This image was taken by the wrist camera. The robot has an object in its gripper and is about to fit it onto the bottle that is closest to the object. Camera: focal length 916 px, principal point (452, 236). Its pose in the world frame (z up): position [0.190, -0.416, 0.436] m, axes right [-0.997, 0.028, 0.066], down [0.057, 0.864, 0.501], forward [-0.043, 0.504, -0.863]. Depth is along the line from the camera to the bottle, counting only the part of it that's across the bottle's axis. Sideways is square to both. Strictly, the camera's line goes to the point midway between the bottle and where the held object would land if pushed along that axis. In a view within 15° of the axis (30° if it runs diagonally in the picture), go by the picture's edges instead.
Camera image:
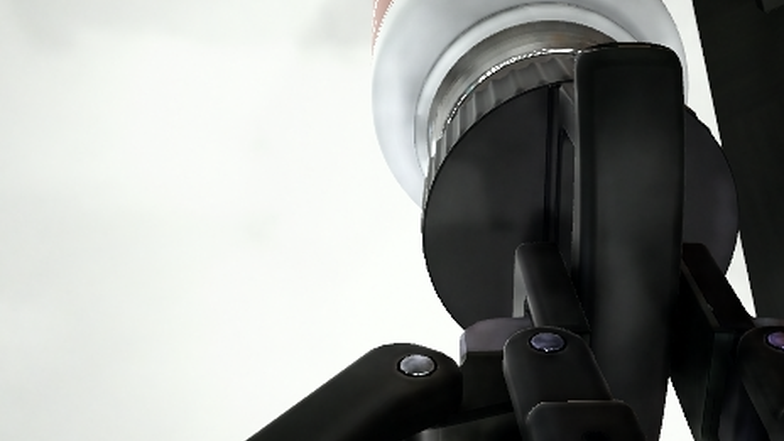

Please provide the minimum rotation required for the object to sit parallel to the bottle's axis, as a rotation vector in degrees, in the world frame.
[-7, -2, 0]
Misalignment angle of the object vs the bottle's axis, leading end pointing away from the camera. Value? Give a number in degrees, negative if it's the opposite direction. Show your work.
If it were straight, the object would be seen about 30° from end-on
It's seen about 23° from end-on
Its back end leans 30 - 23 = 7° closer to the camera, so its leading end points farther from the camera
So: 7
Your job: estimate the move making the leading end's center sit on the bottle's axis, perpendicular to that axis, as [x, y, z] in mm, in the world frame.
[1.3, -3.3, 0.0]
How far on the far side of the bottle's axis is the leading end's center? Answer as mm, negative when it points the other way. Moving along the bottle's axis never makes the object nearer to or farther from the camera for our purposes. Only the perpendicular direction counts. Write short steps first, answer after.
Leading end at (566, 198), bottle at (551, 158)
Gap along the axis ≈ 15.3 mm
Pushed straight on, it lands at (555, 169)
Its miss has a component of 12.7 px farther from the camera
Scale that way ≈ 3.55 px/mm
Offset = 12.7 / 3.55 = 3.6 mm
So: 3.6
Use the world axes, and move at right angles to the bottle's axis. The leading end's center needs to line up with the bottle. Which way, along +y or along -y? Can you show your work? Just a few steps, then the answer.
Move right ≈ -0.1 mm, along [-0.94, -0.34, 0.00]
Move farther from the camera ≈ -3.6 mm, along [-0.34, 0.94, 0.00]
y: -0.1 × -0.34 + -3.6 × 0.94 = -3.4 mm
So: -y
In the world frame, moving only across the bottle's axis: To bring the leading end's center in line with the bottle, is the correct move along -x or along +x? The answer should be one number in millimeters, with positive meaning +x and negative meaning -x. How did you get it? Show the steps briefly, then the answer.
Move right ≈ -0.1 mm, along [-0.94, -0.34, 0.00]
Move farther from the camera ≈ -3.6 mm, along [-0.34, 0.94, 0.00]
x: -0.1 × -0.94 + -3.6 × -0.34 = 1.3 mm
So: 1.3
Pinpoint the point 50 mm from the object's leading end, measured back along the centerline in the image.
(605, 295)
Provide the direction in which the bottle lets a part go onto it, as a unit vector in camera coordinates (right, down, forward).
[-0.07, -0.50, 0.86]
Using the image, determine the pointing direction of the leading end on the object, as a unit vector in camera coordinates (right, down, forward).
[-0.03, -0.40, 0.92]
